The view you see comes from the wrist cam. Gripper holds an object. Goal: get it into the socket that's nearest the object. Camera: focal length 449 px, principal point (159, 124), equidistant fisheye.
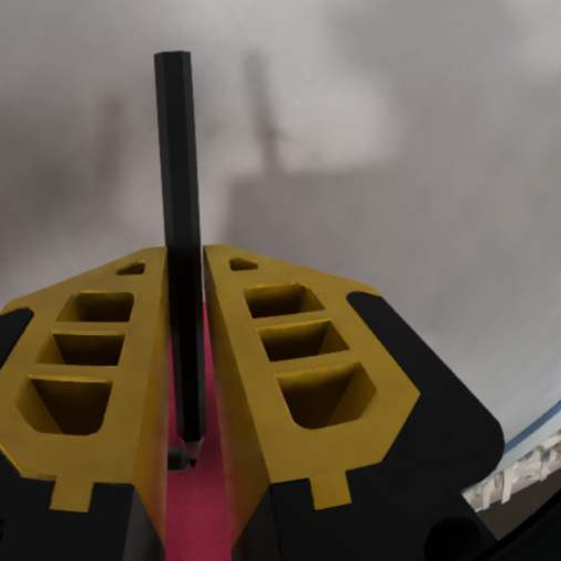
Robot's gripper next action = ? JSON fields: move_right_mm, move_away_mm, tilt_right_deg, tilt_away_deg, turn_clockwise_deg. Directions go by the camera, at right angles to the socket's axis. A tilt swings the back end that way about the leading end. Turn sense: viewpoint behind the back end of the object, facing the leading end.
{"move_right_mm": -5.1, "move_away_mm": 5.8, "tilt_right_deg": 8, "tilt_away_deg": -18, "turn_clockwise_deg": 0}
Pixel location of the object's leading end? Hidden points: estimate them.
(193, 466)
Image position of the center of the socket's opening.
(175, 458)
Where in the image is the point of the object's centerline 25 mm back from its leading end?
(190, 398)
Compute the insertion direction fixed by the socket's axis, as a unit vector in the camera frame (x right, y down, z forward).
[-0.03, 0.93, 0.38]
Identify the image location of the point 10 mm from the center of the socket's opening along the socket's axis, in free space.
(177, 444)
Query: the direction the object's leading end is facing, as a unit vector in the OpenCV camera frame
[0.06, 1.00, 0.05]
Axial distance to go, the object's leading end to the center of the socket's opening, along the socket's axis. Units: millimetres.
8.7 mm
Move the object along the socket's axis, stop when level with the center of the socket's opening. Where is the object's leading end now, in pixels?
(190, 477)
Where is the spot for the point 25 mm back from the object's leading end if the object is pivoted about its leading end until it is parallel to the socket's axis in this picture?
(201, 423)
